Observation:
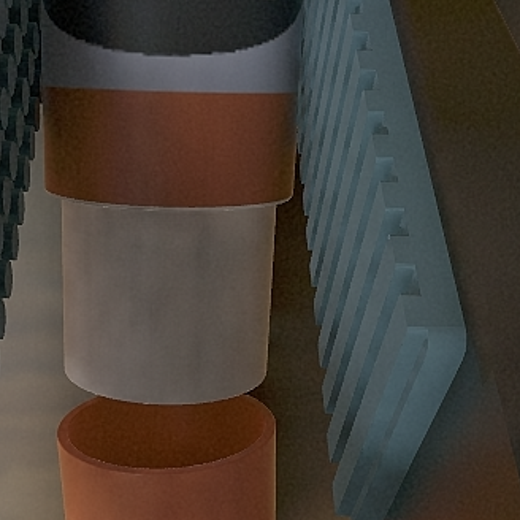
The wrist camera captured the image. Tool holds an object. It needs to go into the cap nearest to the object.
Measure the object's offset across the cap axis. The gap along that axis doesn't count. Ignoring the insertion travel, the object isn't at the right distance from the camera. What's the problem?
It's too close to the camera.
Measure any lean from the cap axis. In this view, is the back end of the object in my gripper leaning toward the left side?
No
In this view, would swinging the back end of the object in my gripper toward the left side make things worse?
No
